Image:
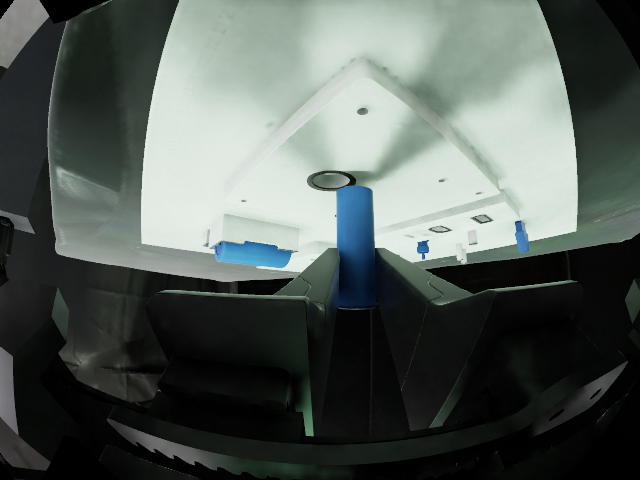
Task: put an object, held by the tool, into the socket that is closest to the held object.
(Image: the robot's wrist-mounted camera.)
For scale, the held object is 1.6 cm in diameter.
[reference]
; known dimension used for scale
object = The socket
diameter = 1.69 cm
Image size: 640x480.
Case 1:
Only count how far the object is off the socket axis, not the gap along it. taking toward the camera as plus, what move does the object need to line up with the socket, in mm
-3 mm
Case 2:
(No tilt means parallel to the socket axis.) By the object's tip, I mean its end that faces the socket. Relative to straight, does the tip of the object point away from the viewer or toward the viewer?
toward
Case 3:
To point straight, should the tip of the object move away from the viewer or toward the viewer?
away
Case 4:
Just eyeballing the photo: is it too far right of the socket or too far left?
It's too far right.
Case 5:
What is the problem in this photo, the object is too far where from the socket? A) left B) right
B
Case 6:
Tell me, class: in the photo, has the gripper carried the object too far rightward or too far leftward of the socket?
It has carried it too far rightward.
